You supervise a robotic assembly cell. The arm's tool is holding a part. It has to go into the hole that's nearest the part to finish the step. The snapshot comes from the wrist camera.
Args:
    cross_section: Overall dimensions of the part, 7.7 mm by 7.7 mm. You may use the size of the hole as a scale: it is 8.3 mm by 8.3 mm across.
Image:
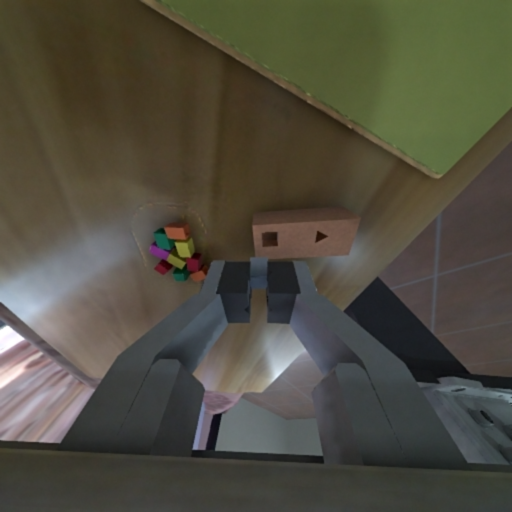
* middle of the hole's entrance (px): (269, 239)
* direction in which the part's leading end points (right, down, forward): [0.03, -0.63, 0.77]
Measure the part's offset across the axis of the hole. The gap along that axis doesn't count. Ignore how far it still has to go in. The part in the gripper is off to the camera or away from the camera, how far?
Away from the camera, 4 mm.
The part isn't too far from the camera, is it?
Yes, it is.
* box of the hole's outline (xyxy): [261, 231, 278, 246]
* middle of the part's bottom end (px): (259, 263)
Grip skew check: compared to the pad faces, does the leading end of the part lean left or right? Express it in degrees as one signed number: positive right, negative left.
-0.1
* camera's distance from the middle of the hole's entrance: 7.7 cm
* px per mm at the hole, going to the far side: 1.7
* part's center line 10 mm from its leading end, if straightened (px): (258, 279)
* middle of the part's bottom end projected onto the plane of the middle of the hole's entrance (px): (259, 246)
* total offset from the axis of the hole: 7 mm
